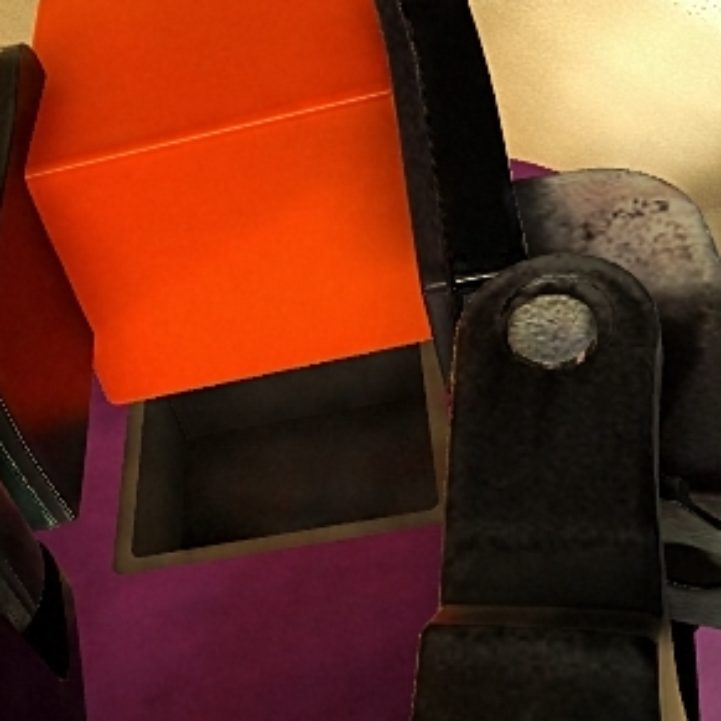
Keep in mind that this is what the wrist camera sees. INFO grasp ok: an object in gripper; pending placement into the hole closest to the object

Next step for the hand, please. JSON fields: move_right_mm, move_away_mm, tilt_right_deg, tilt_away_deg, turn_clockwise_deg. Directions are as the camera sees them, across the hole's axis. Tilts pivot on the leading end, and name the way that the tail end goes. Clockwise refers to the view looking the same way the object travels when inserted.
{"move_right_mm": -4.7, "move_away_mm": 9.3, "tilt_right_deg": -1, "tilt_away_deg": 0, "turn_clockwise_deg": 3}
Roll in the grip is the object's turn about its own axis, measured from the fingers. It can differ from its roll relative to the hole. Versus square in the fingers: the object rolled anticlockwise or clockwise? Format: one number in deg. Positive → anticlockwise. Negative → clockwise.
3
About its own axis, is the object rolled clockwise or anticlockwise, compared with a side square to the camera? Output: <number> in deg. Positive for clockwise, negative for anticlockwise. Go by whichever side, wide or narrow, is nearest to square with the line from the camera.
8
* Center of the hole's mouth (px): [279, 422]
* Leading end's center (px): [271, 267]
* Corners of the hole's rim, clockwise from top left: [148, 351], [414, 299], [439, 508], [130, 559]
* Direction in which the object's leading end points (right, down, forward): [0.28, 0.75, 0.60]
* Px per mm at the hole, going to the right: 8.6
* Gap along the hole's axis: 29.5 mm
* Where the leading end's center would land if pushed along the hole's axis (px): [339, 463]
